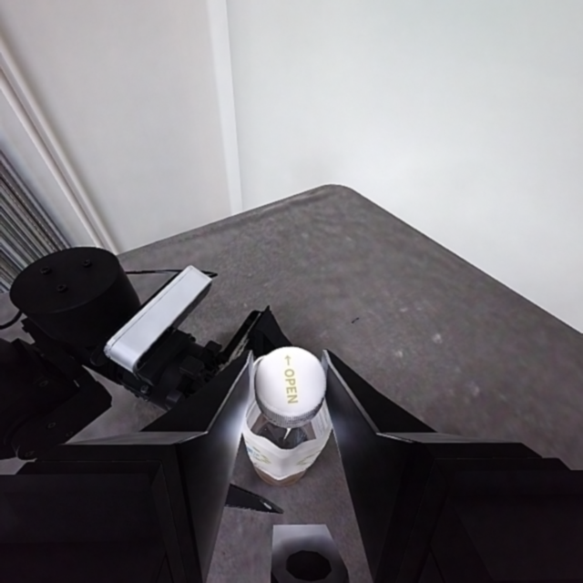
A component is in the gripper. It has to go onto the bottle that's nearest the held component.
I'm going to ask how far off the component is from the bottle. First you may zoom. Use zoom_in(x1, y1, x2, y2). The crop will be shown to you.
zoom_in(220, 310, 410, 500)
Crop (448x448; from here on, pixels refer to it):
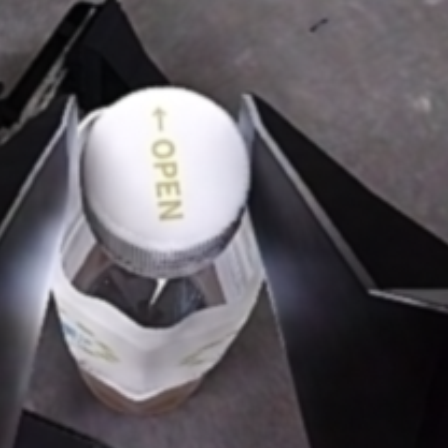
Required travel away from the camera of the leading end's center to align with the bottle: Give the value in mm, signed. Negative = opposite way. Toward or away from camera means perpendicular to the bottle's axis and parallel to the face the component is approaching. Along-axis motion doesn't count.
12.5
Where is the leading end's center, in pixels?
(163, 193)
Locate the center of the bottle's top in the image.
(169, 138)
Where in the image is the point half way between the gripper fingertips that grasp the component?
(163, 113)
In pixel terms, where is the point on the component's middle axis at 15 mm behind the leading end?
(166, 160)
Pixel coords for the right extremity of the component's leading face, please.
(242, 204)
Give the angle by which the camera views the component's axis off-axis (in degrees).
21.1°
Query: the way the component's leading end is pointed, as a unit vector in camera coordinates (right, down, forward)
[-0.04, 0.66, 0.75]
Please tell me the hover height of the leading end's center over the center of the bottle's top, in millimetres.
2.5 mm
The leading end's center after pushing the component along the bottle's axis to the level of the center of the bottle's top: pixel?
(162, 198)
